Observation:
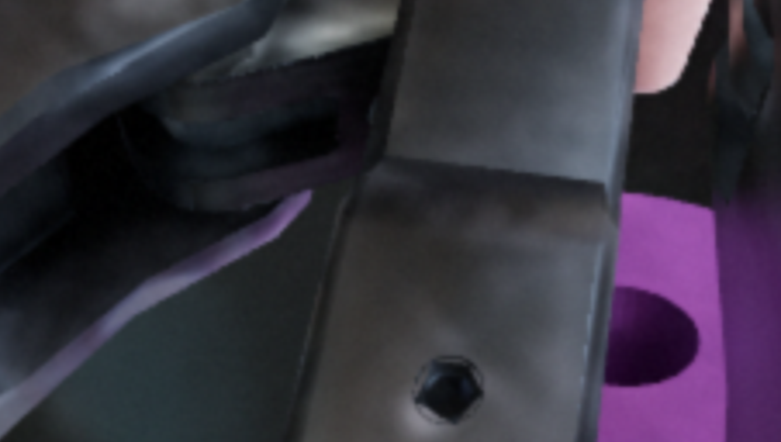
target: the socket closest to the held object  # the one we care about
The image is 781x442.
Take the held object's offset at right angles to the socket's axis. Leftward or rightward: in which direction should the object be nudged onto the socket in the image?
Rightward
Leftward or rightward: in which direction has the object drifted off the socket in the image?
Leftward
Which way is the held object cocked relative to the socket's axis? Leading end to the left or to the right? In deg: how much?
0.1° left
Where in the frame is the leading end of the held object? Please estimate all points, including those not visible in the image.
(629, 81)
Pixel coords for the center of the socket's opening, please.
(618, 333)
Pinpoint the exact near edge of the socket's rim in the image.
(613, 386)
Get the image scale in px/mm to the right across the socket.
11.1
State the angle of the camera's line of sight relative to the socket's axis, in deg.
54.5
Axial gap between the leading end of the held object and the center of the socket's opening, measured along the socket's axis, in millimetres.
25.1 mm
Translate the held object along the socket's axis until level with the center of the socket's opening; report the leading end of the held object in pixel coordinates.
(601, 330)
